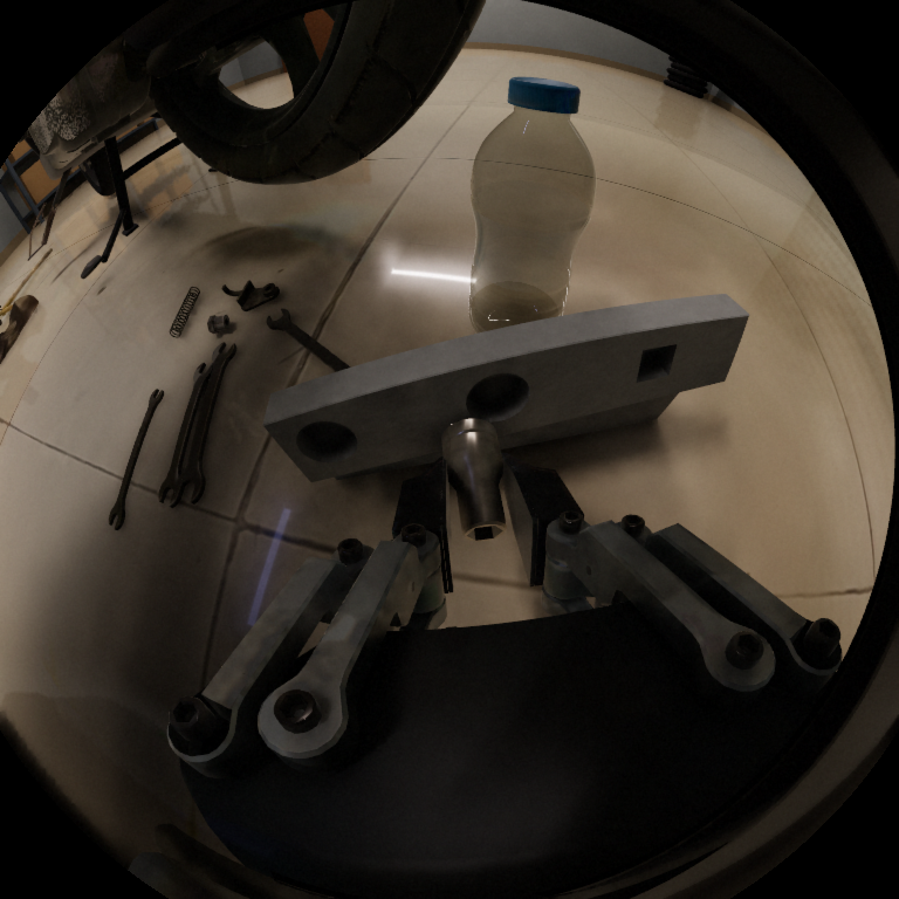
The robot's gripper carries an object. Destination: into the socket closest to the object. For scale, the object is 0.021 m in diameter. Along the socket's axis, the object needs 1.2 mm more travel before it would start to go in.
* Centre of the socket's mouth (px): x=498, y=399
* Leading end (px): x=468, y=433
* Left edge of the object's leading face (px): x=443, y=439
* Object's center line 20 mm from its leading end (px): x=475, y=476
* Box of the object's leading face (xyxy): [442, 415, 494, 449]
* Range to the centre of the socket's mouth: 13.3 cm
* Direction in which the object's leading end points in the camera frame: [-0.10, -0.79, 0.60]
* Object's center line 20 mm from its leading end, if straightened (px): x=478, y=475
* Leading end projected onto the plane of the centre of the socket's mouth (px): x=467, y=430
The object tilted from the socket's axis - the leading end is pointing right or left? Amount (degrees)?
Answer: 3 degrees right
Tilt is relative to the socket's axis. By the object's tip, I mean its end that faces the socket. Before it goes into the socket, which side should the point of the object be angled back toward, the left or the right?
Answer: It should be angled back toward the left.
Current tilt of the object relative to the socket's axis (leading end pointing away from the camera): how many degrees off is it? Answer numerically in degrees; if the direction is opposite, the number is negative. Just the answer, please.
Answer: -1
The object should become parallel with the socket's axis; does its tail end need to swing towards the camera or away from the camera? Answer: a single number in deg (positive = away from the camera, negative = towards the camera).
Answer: -1
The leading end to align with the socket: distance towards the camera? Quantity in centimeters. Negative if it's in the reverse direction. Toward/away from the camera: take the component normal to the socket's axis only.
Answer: +1.20
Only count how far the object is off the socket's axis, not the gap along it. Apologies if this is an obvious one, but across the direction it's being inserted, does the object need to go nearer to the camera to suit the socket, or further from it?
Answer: nearer
